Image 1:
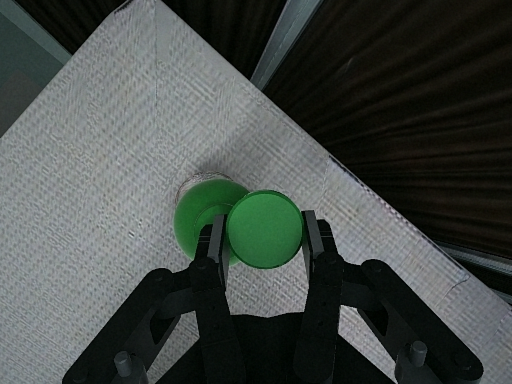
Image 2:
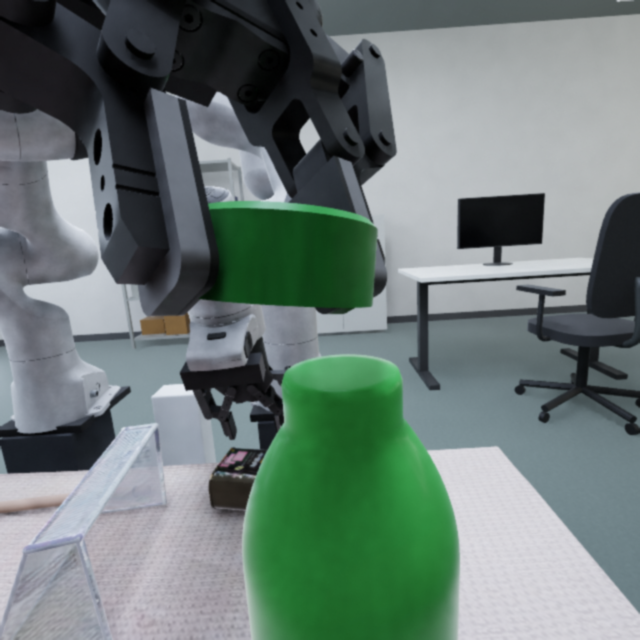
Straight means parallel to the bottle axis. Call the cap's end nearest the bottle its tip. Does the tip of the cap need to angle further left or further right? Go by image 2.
Further right
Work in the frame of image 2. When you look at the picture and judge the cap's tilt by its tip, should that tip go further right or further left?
The tip should go further right.
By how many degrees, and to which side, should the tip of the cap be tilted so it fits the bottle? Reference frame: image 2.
7° to the right
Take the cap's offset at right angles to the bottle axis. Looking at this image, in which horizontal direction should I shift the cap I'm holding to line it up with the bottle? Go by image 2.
To the right.
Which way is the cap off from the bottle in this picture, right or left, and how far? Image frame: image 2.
Left, 13.5 mm
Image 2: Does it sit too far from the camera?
No.
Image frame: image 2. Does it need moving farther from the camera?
Yes.
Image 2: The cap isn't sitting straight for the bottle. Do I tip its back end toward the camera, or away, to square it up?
Toward
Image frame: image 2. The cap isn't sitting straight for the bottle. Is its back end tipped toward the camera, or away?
Away
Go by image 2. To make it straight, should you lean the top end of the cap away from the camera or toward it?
toward
